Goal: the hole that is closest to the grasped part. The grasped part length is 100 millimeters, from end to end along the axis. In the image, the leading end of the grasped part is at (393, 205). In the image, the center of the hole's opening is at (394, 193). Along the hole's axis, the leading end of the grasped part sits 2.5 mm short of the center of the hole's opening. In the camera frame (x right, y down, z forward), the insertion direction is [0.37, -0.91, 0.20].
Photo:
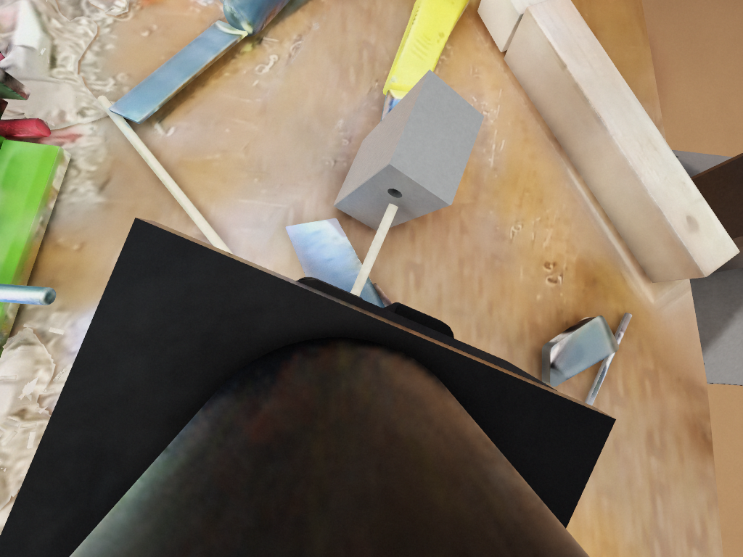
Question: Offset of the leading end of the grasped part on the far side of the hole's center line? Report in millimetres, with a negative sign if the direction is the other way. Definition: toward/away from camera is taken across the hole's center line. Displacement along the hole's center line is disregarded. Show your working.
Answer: Leading end at (393, 205), hole at (394, 193)
Gap along the axis ≈ 2.5 mm
Pushed straight in, it lands at (395, 201)
Its miss has a component of 6.9 px farther from the camera
Scale that way ≈ 0.97 px/mm
Offset = 6.9 / 0.97 = 7.1 mm
=> 7.1
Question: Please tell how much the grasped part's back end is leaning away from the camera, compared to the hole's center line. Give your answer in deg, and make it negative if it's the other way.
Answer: 17
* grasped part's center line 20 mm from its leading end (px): (377, 243)
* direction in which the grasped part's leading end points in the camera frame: [0.40, -0.91, -0.09]
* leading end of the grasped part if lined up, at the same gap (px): (392, 197)
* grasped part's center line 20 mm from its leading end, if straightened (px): (378, 242)
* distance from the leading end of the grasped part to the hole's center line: 7.3 mm
